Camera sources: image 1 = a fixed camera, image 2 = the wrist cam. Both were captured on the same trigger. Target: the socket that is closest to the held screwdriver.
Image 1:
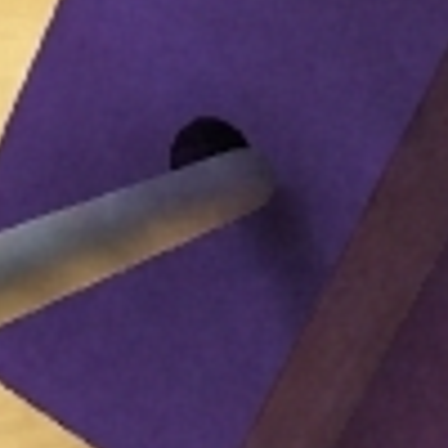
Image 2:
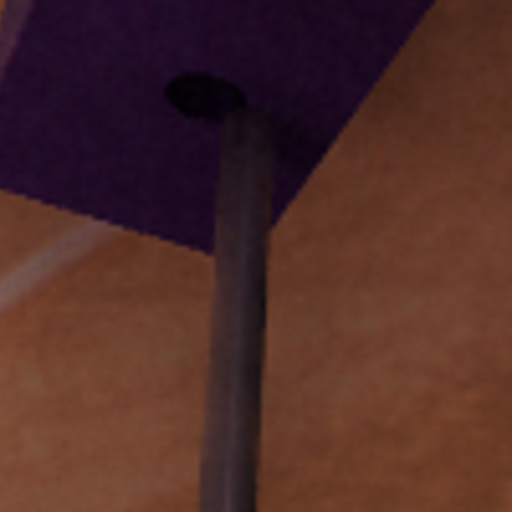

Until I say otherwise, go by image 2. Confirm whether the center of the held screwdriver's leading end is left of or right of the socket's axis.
Right
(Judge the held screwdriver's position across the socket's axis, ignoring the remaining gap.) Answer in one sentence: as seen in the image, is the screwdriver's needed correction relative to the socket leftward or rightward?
Its needed correction is leftward.
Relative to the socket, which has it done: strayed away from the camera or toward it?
toward
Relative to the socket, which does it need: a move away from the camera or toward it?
away
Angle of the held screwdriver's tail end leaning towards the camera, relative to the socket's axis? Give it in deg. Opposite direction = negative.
1
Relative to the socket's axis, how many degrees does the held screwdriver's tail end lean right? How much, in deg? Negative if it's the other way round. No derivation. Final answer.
7
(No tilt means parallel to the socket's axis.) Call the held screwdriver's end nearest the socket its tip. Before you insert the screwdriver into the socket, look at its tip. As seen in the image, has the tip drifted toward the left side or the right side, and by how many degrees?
The left side, 7 degrees
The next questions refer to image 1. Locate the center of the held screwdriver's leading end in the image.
(250, 177)
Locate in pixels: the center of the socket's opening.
(212, 165)
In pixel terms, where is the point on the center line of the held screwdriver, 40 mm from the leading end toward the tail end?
(20, 274)
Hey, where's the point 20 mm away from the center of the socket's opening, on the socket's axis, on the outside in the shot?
(77, 198)
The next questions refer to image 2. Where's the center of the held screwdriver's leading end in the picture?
(248, 117)
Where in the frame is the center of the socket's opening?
(206, 98)
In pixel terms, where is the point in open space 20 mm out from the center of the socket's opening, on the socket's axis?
(165, 293)
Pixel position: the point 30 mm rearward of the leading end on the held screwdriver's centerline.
(234, 425)
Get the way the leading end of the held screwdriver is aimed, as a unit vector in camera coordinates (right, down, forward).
[0.05, -0.85, 0.53]
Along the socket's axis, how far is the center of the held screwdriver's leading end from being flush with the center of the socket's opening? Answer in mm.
2 mm
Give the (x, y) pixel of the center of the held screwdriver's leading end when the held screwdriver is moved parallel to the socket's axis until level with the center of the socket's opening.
(251, 102)
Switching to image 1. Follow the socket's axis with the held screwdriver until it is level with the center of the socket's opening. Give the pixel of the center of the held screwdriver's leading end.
(259, 175)
